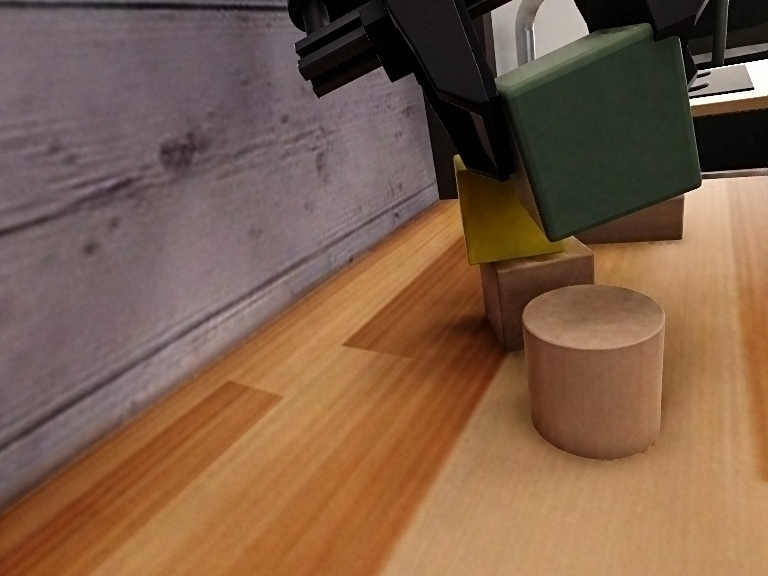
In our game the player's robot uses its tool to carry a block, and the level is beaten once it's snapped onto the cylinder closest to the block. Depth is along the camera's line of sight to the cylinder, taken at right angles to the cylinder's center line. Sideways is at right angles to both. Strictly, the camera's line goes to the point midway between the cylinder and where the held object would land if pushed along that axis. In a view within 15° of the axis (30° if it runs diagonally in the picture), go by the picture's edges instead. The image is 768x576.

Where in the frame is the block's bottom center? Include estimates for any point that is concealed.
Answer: (596, 196)
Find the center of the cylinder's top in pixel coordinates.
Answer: (589, 312)
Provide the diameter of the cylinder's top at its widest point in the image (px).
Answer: 144 px
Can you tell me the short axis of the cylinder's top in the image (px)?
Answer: 64 px
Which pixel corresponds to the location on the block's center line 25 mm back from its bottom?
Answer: (564, 71)
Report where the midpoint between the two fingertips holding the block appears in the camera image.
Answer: (584, 113)
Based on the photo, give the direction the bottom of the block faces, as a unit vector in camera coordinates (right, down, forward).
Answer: [0.41, 0.83, 0.38]
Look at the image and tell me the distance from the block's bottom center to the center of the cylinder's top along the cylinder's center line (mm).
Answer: 24.7 mm
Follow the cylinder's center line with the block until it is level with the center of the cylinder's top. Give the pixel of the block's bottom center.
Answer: (598, 303)
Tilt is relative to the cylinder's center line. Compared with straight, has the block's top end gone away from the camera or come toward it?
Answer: Toward
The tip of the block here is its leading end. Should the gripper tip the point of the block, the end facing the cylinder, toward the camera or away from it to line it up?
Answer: Toward the camera
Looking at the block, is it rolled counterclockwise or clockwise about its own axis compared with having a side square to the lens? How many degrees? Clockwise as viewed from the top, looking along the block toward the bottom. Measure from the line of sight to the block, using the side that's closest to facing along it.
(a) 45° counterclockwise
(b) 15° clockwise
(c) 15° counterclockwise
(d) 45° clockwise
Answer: c
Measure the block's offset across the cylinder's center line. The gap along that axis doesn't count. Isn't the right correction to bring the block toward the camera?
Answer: Yes
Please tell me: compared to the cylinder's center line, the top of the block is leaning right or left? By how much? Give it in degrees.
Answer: left, 12°
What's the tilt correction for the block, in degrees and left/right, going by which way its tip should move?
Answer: 12° left
